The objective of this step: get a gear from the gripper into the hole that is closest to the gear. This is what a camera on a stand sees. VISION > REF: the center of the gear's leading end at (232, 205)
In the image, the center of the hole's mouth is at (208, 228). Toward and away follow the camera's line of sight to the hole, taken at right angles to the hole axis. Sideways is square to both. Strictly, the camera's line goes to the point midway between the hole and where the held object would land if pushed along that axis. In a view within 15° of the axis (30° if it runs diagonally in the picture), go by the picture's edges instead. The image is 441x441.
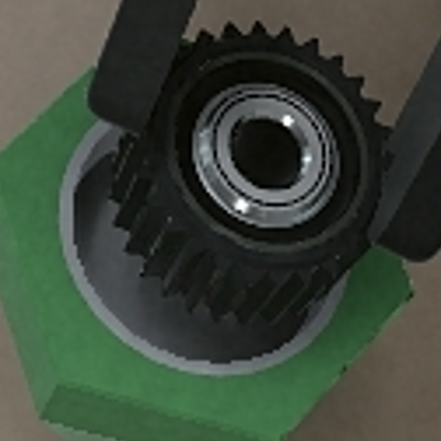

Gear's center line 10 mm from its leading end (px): (262, 160)
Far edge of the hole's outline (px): (275, 125)
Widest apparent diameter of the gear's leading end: 260 px
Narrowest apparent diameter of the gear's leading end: 229 px
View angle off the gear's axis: 32 degrees
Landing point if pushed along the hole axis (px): (226, 215)

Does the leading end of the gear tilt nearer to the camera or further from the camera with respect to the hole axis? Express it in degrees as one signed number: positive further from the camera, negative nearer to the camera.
0

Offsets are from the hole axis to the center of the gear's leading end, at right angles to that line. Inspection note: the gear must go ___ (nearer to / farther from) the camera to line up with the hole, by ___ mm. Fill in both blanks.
Nearer to, 2.7 mm

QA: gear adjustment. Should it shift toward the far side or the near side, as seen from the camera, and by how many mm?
Near side, 2.7 mm

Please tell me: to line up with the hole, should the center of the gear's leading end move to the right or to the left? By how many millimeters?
0.9 mm left

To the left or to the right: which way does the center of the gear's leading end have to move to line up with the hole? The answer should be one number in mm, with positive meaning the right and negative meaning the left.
-0.9

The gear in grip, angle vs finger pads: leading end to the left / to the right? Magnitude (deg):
0 degrees
